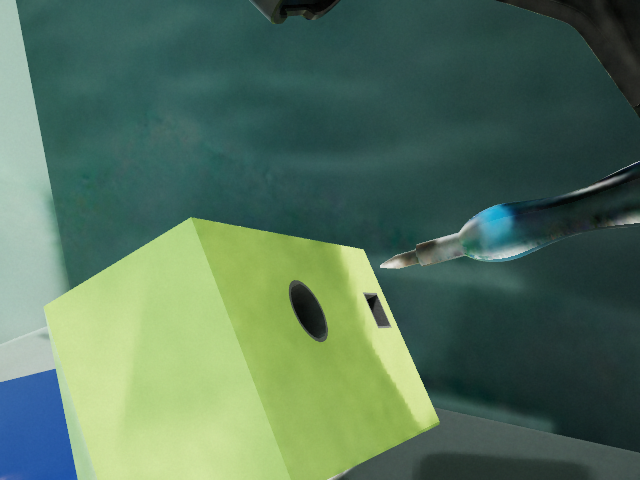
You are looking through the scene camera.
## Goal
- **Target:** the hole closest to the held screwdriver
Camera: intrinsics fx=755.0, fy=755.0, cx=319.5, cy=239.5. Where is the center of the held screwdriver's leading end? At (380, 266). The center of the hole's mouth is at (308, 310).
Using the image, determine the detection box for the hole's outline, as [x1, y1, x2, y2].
[290, 283, 325, 338]
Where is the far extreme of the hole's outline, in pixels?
(319, 305)
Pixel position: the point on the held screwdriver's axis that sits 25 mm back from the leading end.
(469, 242)
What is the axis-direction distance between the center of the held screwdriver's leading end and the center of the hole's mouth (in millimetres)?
25.2 mm
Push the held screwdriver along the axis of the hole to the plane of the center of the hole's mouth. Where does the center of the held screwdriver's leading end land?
(304, 305)
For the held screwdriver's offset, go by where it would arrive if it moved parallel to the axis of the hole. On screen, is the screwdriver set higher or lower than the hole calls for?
higher
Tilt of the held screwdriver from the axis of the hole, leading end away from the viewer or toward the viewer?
away
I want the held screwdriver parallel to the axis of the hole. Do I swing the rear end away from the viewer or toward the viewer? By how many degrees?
away, 2°
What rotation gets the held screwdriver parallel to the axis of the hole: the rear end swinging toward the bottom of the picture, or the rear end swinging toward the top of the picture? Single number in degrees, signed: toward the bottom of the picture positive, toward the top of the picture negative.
-12
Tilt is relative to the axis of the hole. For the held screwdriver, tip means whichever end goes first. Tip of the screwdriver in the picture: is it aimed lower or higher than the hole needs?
higher
